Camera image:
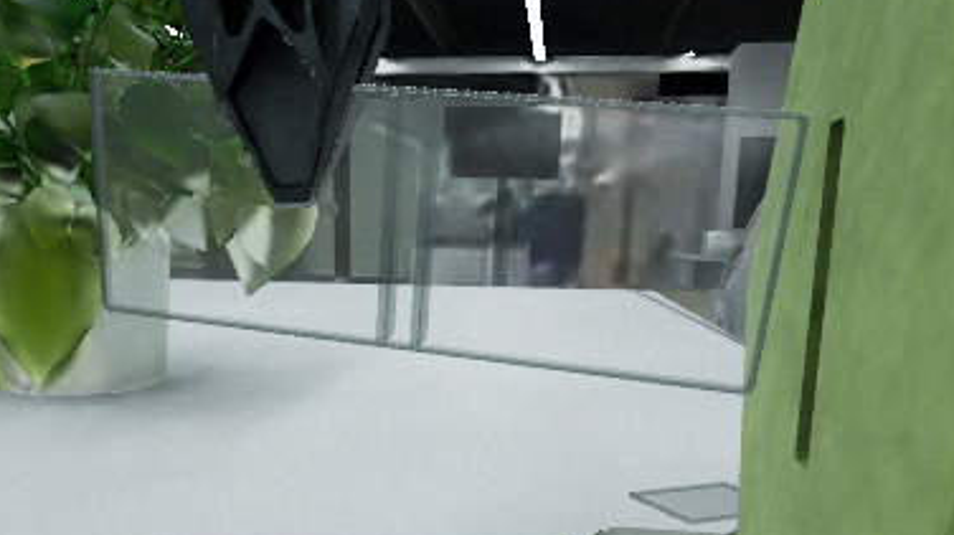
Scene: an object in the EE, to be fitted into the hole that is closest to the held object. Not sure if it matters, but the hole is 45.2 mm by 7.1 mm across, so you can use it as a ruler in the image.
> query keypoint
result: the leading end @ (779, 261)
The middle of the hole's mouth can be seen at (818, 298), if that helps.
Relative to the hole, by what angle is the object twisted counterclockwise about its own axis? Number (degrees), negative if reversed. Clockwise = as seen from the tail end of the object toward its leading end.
-8

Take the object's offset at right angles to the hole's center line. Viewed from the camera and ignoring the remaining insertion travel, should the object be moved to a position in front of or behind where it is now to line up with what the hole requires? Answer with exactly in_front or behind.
in_front

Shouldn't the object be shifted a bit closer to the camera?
Yes

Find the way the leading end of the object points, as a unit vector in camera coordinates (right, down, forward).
[0.96, 0.15, -0.23]

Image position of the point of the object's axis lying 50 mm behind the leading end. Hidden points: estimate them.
(436, 227)

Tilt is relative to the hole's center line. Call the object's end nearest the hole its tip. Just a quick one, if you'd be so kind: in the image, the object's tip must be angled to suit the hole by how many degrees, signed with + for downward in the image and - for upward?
-5°

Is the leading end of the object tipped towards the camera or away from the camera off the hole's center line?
towards

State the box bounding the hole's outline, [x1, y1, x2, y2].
[794, 116, 845, 470]

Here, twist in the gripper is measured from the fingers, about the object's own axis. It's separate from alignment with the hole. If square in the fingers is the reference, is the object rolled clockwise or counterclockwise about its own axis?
clockwise

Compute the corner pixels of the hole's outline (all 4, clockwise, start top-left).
(829, 123), (845, 116), (806, 470), (794, 458)

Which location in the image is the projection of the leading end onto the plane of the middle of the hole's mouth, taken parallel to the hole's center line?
(804, 261)
